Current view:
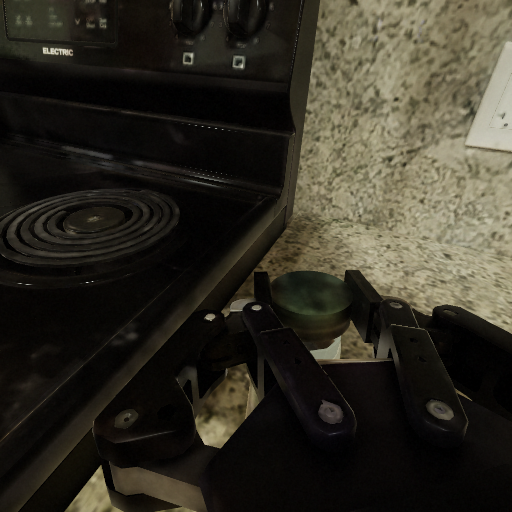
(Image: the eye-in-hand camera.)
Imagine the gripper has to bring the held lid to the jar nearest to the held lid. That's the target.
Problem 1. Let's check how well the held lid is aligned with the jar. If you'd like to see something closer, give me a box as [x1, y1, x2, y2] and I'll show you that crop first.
[250, 250, 370, 370]
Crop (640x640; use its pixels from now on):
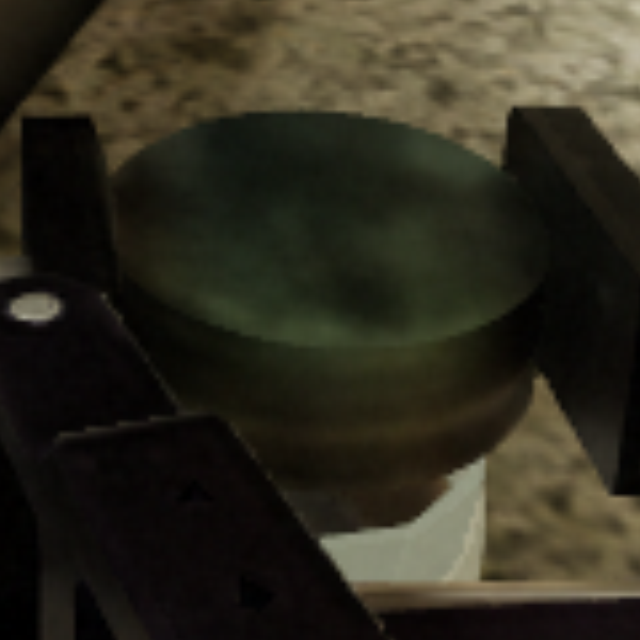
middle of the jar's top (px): [296, 393]
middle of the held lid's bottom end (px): [307, 345]
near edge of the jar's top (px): [266, 541]
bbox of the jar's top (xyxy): [108, 267, 490, 546]
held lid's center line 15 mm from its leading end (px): [317, 217]
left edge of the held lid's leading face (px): [91, 314]
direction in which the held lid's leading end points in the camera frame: [0.01, 0.91, 0.41]
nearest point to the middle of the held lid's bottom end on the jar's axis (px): [303, 359]
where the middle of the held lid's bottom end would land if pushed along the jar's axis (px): [301, 379]

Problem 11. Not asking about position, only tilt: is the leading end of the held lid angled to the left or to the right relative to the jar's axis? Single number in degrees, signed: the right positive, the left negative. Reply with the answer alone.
6

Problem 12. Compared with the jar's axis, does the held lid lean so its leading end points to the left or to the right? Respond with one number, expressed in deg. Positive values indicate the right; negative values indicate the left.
6

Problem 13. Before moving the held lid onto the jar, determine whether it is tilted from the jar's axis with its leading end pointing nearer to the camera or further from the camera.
nearer

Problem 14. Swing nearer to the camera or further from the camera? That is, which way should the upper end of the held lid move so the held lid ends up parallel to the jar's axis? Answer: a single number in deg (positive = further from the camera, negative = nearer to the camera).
-8
